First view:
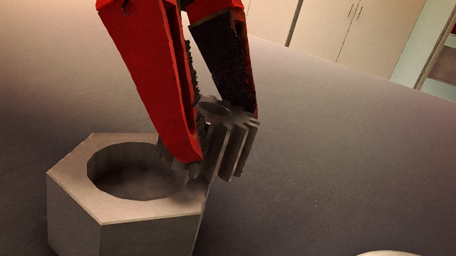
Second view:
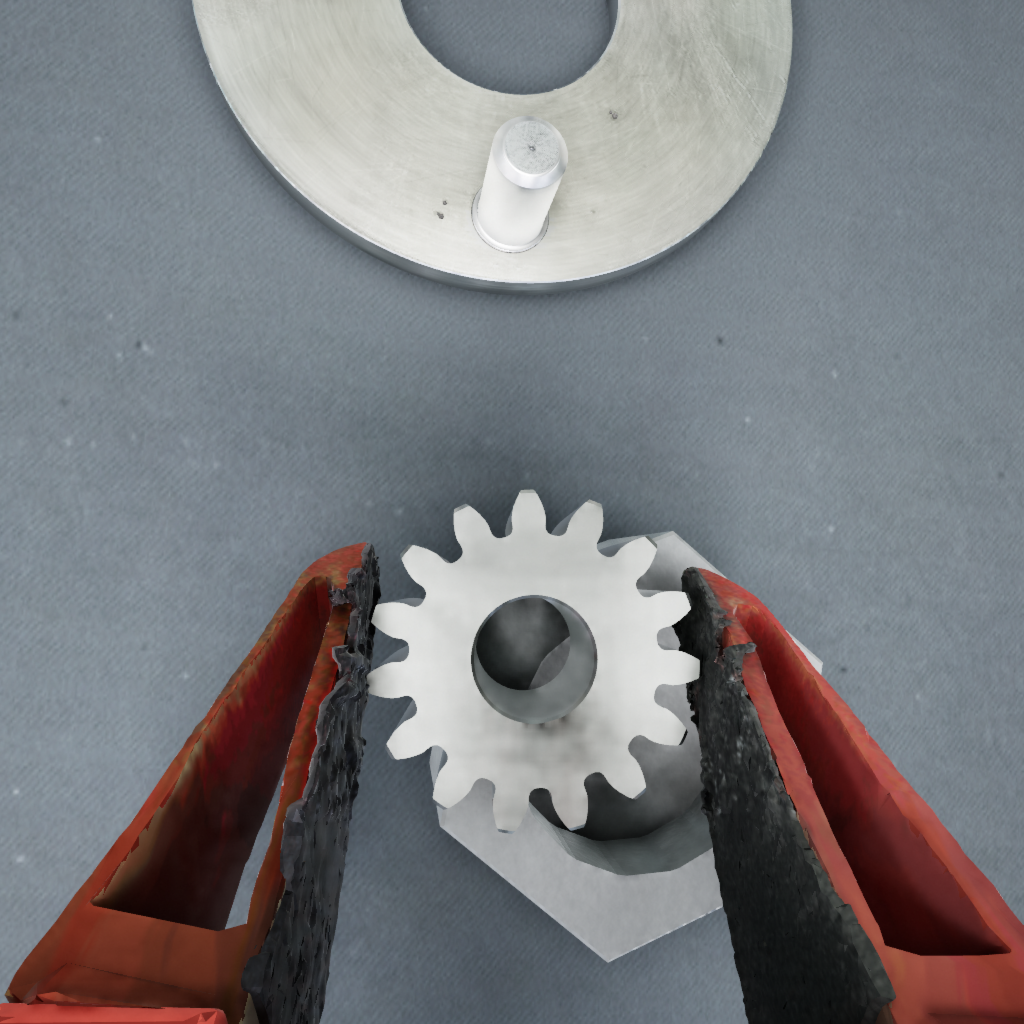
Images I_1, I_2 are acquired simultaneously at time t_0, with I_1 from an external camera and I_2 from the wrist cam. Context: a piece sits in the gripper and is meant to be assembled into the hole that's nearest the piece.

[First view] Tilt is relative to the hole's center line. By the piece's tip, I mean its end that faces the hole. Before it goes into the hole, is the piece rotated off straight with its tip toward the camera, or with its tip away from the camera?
It's rotated with its tip toward the camera.
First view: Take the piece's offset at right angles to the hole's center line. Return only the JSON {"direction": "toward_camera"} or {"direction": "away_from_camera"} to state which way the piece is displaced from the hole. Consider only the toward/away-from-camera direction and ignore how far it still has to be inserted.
{"direction": "away_from_camera"}
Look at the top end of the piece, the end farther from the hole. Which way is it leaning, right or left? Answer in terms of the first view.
Right
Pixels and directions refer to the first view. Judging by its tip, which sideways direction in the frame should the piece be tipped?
Right
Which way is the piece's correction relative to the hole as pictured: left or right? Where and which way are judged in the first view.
Left
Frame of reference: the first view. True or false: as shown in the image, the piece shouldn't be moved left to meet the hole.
False
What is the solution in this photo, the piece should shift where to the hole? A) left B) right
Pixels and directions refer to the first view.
A
